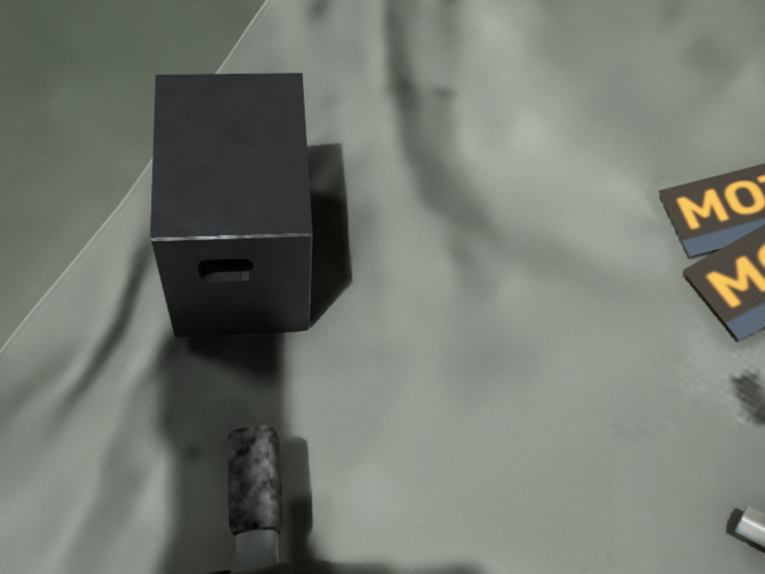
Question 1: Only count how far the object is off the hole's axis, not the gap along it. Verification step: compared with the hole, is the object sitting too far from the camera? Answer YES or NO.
YES
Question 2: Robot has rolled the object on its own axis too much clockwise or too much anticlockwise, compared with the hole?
anticlockwise
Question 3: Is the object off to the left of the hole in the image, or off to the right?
It's off to the right.
